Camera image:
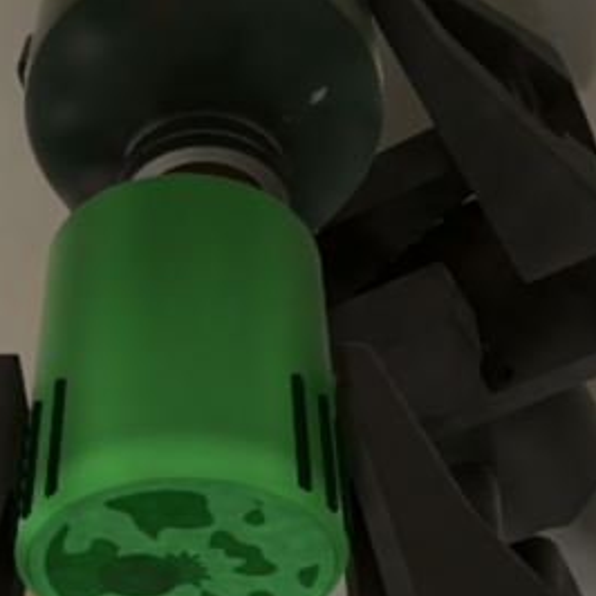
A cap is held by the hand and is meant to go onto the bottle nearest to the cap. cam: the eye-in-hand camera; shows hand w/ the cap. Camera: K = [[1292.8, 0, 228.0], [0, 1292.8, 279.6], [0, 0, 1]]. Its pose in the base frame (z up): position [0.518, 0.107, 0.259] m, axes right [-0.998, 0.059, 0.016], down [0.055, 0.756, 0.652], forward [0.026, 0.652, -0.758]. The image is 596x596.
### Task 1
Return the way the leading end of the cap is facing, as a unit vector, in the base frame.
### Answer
[0.00, -0.09, -1.00]

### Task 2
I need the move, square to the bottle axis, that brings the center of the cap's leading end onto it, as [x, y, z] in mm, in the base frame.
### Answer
[-2.2, 9.0, 0.0]

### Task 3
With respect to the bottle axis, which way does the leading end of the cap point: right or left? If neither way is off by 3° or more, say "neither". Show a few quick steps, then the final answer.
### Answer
Leading end at (183,274)
30 mm back along its center line: (182,456)
If it were straight, that would be at (181,441)
The difference has a component of 1.7 px right
At about 8.56 px/mm, that's 1.7 / 8.56 = 0.2 mm
Its tail end leans asin(0.2 / 30) = 0° that way
Final answer: neither

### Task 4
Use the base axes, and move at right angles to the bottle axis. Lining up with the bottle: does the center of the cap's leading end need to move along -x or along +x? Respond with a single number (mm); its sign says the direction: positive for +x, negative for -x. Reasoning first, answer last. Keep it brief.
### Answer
Move right ≈ 2.9 mm, along [-1.00, 0.08, 0.00]
Move to the far side ≈ 8.8 mm, along [0.08, 1.00, 0.00]
x: 2.9 × -1.0 + 8.8 × 0.08 = -2.2 mm
Final answer: -2.2

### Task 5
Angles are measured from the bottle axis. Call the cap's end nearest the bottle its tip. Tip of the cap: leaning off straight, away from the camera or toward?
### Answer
Toward

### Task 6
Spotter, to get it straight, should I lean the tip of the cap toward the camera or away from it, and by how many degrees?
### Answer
Away from the camera, 5°

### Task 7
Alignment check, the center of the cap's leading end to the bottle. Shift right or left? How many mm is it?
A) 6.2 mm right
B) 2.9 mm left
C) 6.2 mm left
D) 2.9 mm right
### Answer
D

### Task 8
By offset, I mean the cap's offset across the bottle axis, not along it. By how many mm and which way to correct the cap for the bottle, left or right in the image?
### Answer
2.9 mm right

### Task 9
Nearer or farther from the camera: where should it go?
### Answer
farther

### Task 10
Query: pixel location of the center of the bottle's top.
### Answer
(204,218)

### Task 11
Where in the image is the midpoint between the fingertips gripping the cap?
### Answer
(181,381)

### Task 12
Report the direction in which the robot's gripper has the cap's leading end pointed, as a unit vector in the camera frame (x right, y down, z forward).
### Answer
[-0.02, -0.72, 0.70]

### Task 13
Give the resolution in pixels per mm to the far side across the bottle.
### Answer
5.2

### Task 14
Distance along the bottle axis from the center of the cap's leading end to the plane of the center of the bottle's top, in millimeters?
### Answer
23.4 mm

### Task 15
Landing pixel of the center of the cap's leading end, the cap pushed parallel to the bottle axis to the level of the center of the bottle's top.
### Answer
(185,171)
